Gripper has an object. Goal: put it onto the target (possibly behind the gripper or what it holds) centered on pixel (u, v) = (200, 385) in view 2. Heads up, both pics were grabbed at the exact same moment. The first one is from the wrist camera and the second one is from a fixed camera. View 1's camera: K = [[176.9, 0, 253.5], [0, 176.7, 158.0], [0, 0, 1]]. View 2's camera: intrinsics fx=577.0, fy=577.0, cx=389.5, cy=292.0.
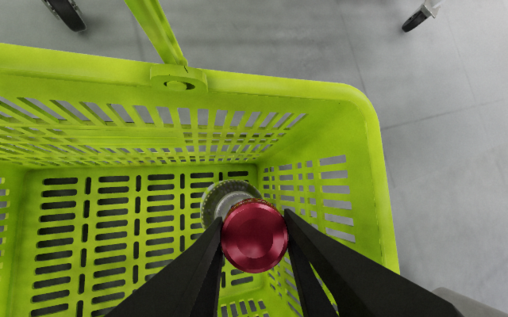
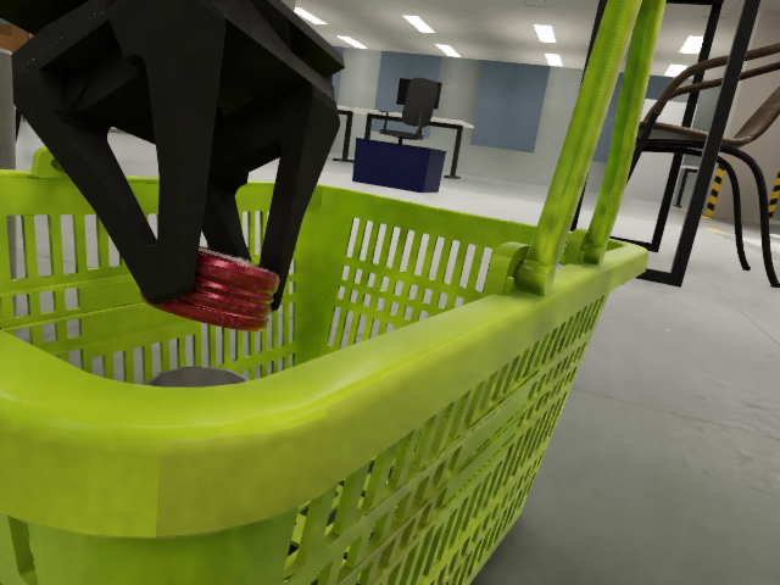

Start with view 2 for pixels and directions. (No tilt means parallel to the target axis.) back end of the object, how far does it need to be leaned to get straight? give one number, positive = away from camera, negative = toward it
-10°
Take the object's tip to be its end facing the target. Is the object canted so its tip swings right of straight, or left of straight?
Left
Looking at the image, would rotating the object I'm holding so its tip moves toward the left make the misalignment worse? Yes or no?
Yes
